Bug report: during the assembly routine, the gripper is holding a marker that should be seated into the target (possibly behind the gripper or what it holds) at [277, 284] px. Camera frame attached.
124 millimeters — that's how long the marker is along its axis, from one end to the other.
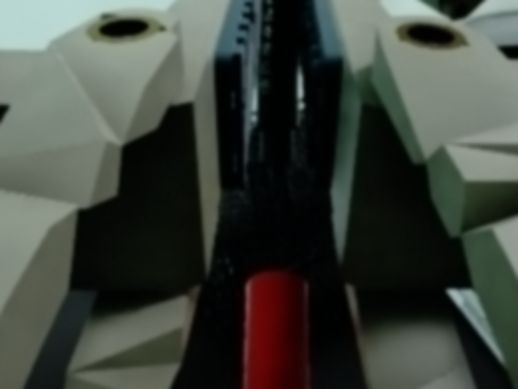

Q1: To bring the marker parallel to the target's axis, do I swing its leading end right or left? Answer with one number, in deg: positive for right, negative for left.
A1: 0
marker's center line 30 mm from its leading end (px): (278, 45)

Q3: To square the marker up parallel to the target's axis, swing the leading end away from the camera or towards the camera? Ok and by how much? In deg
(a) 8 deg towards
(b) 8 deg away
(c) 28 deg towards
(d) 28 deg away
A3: c

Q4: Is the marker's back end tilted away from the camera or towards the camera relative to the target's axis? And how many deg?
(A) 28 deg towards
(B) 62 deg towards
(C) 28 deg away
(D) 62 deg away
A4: A

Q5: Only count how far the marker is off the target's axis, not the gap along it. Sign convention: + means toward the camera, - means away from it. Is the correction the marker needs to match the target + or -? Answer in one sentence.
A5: The correction is +.

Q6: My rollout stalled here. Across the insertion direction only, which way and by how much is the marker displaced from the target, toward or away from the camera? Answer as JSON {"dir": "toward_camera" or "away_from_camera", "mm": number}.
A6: {"dir": "away_from_camera", "mm": 2.4}
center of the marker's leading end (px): (276, 186)
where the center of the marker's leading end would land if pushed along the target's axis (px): (274, 291)
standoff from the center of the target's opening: 19.9 mm
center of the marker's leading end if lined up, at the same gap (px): (278, 179)
